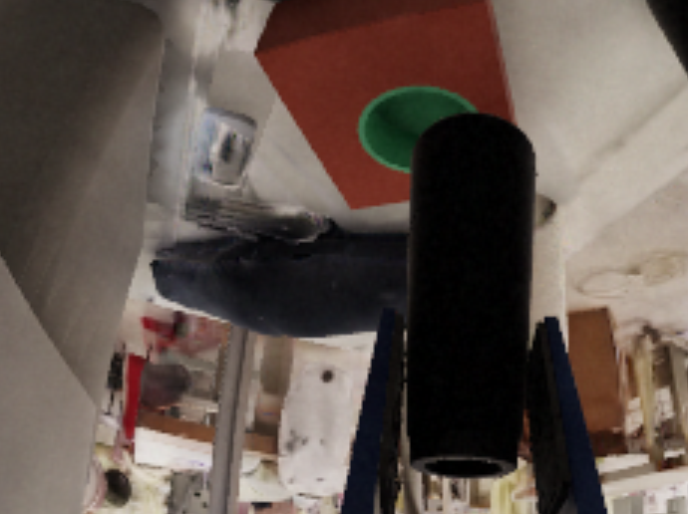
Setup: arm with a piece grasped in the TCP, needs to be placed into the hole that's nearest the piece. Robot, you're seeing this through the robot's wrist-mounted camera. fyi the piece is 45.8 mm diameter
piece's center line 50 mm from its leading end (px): (470, 265)
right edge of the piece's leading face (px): (532, 157)
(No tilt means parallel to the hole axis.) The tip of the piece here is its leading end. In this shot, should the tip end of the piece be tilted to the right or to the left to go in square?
It should be tilted to the left.
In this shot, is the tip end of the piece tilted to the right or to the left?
It's tilted to the right.
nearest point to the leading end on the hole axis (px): (419, 172)
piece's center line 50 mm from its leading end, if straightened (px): (478, 271)
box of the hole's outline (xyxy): [364, 90, 478, 170]
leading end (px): (474, 154)
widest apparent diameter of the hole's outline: 114 px
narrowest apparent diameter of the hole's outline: 79 px
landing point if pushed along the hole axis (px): (472, 115)
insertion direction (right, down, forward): [-0.02, -0.85, 0.52]
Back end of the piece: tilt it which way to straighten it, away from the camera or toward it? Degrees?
Away from the camera, 4.5°
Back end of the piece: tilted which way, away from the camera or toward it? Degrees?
Toward the camera, 4.5°
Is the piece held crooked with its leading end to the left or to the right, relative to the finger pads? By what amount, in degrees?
right, 1.5°
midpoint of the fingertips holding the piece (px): (467, 348)
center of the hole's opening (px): (421, 133)
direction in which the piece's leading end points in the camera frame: [0.03, -0.81, 0.59]
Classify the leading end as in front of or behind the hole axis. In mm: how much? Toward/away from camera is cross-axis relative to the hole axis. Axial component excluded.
in front, 10.5 mm
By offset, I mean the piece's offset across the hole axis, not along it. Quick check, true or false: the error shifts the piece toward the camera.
True
